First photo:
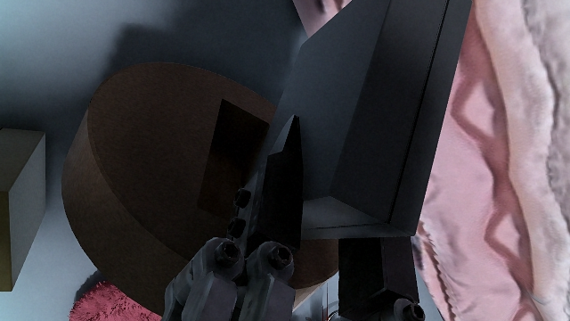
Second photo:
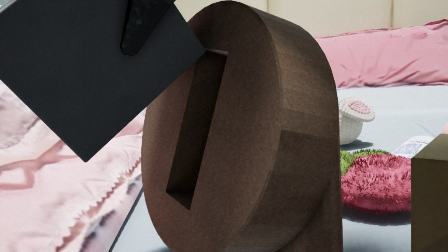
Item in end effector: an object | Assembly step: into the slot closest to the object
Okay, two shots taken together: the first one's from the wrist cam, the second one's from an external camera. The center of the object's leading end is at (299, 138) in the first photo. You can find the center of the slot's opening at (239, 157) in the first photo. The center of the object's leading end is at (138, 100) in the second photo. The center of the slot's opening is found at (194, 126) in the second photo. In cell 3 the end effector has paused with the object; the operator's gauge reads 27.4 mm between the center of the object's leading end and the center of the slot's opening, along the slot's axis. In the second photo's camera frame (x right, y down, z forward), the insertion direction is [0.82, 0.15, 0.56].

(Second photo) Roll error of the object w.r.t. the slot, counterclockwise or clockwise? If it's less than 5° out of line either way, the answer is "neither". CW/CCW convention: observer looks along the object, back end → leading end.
neither

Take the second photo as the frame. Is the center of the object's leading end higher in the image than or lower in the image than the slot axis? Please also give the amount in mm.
7.9 mm higher

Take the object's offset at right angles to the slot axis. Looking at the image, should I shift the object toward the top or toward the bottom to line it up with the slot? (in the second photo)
Shift it toward the bottom of the image.

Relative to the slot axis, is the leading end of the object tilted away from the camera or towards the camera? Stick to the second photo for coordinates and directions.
away

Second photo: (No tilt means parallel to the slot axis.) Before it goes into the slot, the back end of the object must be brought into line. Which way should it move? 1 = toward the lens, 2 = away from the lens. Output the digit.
2

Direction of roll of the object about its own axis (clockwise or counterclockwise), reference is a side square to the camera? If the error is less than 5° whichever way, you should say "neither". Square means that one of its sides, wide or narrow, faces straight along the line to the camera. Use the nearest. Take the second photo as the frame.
counterclockwise

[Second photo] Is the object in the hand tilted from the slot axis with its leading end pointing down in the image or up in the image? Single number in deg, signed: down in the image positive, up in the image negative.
37

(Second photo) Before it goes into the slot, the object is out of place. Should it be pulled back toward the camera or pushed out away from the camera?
Pulled back

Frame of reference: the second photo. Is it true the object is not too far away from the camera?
No
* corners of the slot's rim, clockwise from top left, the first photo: (222, 98), (269, 123), (262, 236), (196, 207)
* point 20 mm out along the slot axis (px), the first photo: (262, 126)
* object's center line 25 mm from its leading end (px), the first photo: (329, 123)
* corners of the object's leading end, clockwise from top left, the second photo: (70, 148), (181, 47), (207, 51), (86, 164)
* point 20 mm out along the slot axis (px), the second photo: (160, 120)
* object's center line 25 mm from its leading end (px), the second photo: (107, 62)
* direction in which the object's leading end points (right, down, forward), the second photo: [0.50, 0.70, 0.51]
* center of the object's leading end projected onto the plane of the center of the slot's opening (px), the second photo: (185, 109)
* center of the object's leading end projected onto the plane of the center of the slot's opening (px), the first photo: (265, 180)
